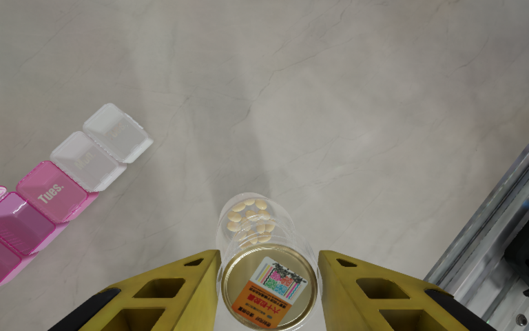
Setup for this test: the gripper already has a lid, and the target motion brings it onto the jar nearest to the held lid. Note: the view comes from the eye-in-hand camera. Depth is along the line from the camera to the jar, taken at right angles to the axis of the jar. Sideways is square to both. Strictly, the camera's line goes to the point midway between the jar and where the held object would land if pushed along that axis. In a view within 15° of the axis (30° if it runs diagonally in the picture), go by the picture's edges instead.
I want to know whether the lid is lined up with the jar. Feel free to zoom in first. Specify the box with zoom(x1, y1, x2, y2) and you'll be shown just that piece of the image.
zoom(210, 180, 360, 330)
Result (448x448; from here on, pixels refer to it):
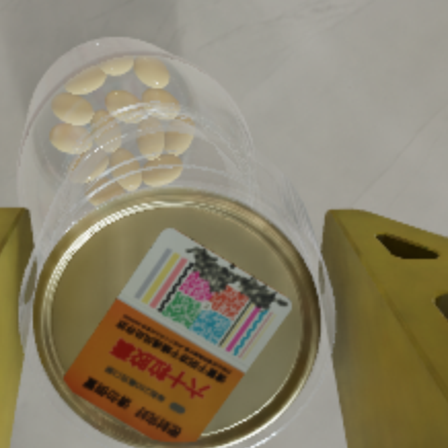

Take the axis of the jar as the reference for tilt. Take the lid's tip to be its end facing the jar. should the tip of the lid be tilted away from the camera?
yes

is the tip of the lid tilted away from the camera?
no

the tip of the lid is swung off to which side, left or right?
right

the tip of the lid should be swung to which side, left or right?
left
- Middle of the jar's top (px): (165, 225)
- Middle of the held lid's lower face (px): (177, 255)
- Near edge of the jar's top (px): (119, 132)
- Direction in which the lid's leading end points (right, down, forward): [0.04, -0.13, 0.99]
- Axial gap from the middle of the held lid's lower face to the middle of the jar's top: 12.3 mm
